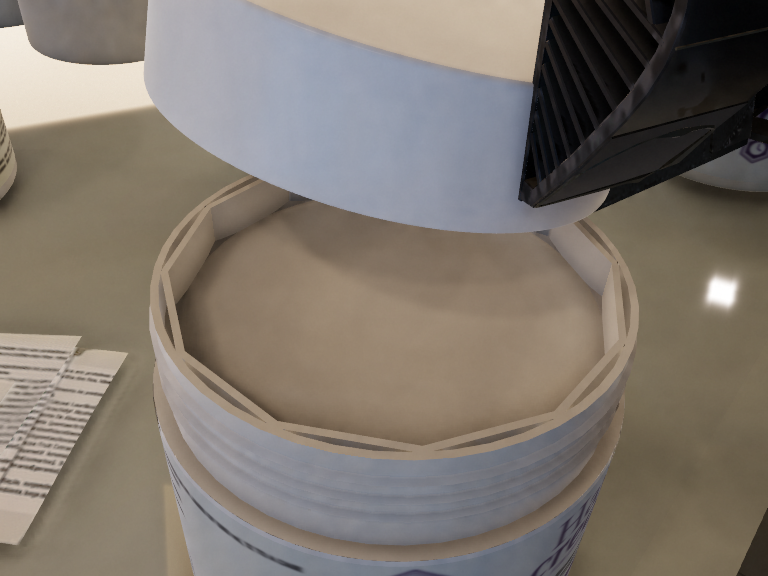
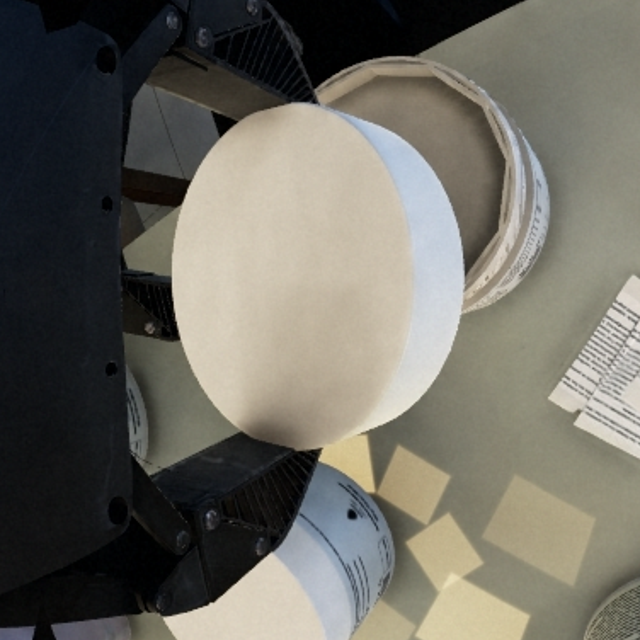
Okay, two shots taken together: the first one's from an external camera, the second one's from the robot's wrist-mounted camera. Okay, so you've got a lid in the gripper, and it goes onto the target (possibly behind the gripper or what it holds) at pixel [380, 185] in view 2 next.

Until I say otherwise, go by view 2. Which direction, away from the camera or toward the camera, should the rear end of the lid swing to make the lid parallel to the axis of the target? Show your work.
If it were straight, the lid would be seen about 28° from end-on
It's seen about 41° from end-on
Its rear end leans 41 - 28 = 13° away from the camera, so its leading end points toward the camera
Answer: Toward
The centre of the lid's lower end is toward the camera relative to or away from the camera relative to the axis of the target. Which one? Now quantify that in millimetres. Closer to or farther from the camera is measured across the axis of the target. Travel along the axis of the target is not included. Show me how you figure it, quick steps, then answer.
View 2: leading end at (325, 275), target at (380, 185)
View 1: leading end at (385, 110), target at (395, 266)
Let g be the gap along the axis, d the offset away from view 2's camera, and s the offset downward in view 2
s ≈ 32.3 mm
In view 2 it looks 7.3 mm out along the axis: 0.4 g + 0.9 d - 0.18 s = 7.3
In view 1 it looks 33.9 mm out along the axis: 0.79 g + 0.21 d + 0.58 s = 33.9
Solving: g = 17.4 mm, d = 6.8 mm
Answer: Away, 6.8 mm
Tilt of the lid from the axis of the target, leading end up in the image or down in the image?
Up
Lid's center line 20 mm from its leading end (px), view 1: (409, 18)
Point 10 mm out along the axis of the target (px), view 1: (398, 225)
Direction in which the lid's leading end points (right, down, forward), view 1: [-0.24, 0.81, 0.54]
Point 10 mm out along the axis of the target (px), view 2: (369, 181)
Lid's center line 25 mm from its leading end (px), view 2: (270, 276)
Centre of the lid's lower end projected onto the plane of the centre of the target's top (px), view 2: (348, 275)
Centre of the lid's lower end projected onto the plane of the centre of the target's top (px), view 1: (382, 179)
